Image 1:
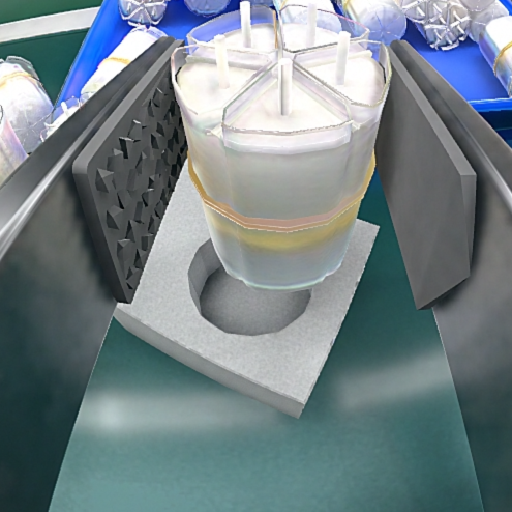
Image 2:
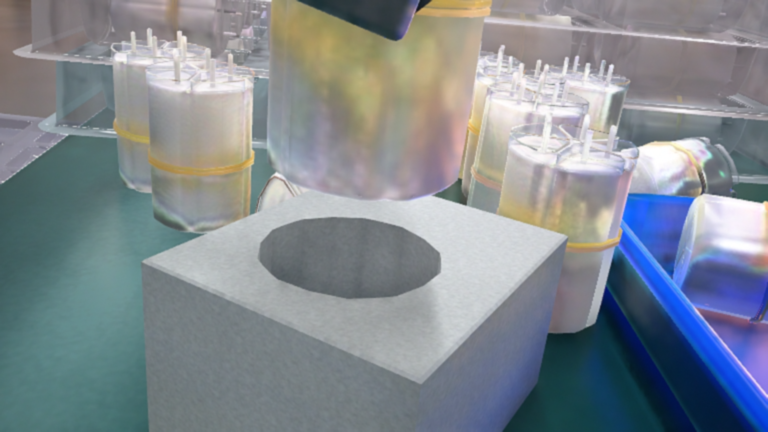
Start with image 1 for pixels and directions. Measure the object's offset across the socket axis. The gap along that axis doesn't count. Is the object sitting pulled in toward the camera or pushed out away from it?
Pushed out away from the camera, 2 mm.
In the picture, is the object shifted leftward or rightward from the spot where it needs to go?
It's shifted rightward.
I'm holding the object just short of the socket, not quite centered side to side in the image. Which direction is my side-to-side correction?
Leftward.
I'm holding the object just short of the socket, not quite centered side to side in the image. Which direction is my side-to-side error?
Rightward.
